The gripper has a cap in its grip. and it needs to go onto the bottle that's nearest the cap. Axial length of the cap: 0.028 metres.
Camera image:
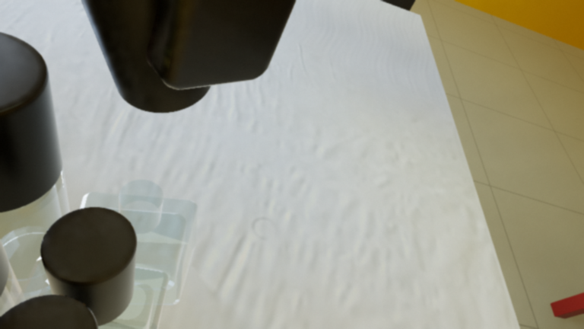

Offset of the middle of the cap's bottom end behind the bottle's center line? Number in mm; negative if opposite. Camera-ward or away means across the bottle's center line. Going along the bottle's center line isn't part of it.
-3.8
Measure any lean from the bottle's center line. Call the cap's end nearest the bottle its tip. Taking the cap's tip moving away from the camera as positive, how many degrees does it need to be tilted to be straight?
-8°
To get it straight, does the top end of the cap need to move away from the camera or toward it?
Away
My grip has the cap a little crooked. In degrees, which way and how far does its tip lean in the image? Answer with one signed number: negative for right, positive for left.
-14°
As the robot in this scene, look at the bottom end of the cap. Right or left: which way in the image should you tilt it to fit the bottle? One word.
left
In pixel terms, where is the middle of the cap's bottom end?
(165, 75)
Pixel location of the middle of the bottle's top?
(141, 196)
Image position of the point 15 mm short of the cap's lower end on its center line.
(150, 14)
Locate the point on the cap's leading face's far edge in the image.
(166, 43)
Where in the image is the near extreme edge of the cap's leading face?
(164, 112)
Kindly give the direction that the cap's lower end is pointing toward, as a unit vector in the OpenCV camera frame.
[-0.10, 0.52, 0.85]
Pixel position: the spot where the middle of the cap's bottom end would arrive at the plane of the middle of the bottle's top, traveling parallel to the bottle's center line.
(151, 207)
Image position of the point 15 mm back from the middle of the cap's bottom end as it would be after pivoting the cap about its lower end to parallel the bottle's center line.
(172, 9)
